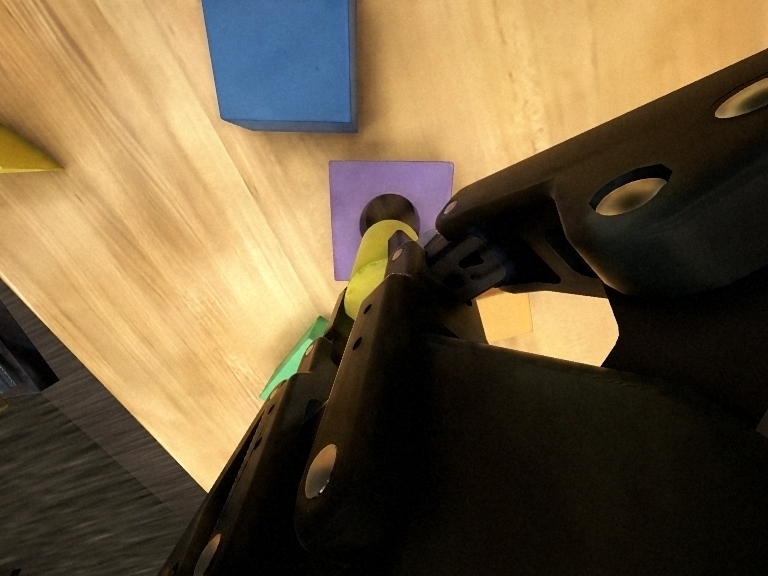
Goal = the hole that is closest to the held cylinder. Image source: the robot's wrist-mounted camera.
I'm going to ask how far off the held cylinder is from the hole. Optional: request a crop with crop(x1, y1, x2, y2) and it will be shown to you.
crop(300, 170, 470, 340)
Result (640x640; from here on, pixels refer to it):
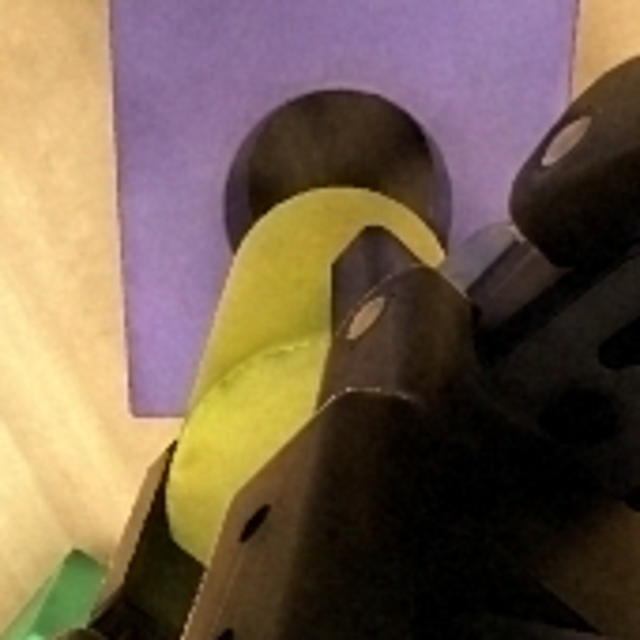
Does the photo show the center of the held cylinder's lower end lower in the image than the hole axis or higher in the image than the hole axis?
Lower
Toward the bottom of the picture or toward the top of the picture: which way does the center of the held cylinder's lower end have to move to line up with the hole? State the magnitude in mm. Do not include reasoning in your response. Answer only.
Up, 14.1 mm
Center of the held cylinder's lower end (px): (339,300)
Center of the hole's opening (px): (338,210)
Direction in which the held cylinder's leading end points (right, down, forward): [0.02, -0.42, 0.91]
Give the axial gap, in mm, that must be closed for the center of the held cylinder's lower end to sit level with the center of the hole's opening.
Hard to tell when looking along the axis: roughly 1 to 20 mm. A side view would help.
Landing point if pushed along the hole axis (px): (339,292)
